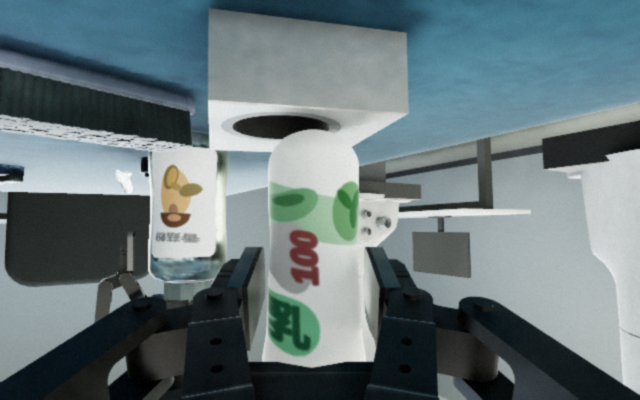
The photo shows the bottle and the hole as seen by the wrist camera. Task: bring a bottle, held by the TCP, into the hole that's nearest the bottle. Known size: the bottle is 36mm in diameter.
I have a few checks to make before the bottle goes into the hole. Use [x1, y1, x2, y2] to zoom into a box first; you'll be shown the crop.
[180, 30, 530, 380]
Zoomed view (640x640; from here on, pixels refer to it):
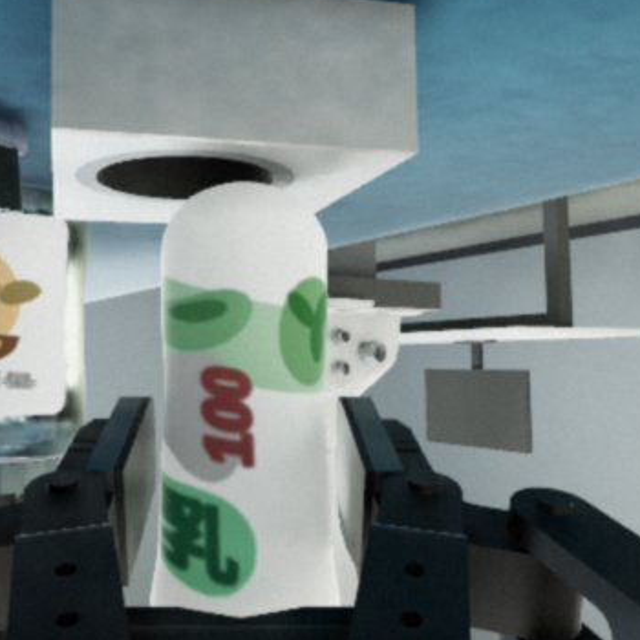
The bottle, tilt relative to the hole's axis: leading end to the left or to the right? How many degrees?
right, 1 degree
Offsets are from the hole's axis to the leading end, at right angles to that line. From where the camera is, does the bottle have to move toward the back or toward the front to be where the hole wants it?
back
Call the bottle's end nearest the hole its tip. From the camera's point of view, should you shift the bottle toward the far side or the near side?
The far side
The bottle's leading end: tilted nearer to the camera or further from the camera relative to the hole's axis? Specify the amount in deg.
further, 13 degrees
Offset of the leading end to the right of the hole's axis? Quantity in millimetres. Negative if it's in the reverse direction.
13
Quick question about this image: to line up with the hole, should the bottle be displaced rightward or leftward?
It should be displaced leftward.
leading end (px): (244, 199)
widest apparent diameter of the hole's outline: 179 px
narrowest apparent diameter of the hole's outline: 44 px
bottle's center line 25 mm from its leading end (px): (244, 305)
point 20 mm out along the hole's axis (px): (186, 266)
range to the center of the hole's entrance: 17.2 cm
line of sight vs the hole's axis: 76 degrees
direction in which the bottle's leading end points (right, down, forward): [-0.01, -0.96, 0.29]
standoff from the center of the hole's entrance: 5 mm
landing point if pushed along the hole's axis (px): (243, 175)
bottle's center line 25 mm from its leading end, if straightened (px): (245, 310)
